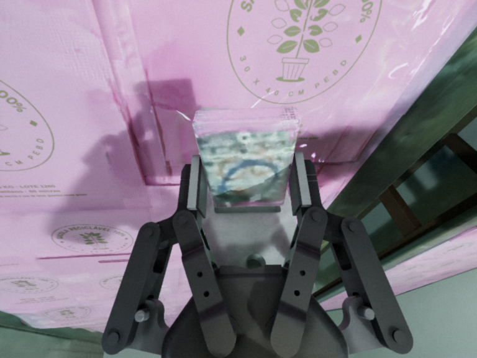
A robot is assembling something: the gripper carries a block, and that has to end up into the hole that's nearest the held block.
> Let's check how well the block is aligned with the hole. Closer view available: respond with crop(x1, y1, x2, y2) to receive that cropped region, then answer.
crop(170, 110, 330, 270)
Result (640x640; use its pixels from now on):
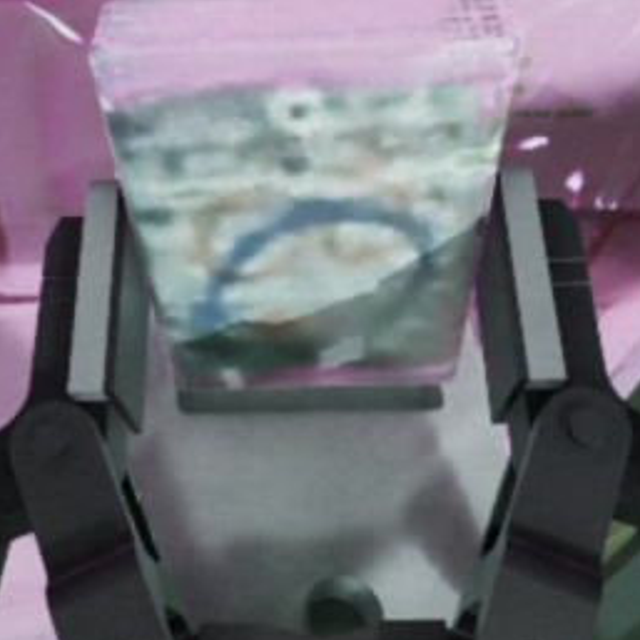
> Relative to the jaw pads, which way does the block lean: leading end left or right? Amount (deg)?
Left, 0.1 degrees
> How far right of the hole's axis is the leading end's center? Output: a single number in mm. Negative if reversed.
-0.6
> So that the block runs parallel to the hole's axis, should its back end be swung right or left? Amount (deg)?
Right, 10.0 degrees
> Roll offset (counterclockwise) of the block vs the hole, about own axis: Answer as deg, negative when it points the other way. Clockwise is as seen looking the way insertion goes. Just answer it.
-5.4
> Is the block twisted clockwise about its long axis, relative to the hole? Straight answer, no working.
Yes
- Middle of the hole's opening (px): (310, 381)
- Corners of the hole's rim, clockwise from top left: (174, 353), (432, 352), (447, 410), (176, 414)
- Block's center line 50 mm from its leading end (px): (307, 184)
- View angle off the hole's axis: 34.3 degrees
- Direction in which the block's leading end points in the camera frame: [0.05, 0.64, 0.77]
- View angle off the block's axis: 34.2 degrees
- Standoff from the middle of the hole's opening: 9.2 mm
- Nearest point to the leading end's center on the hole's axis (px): (318, 357)
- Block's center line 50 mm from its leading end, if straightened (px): (364, 186)
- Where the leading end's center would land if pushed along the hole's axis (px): (306, 387)
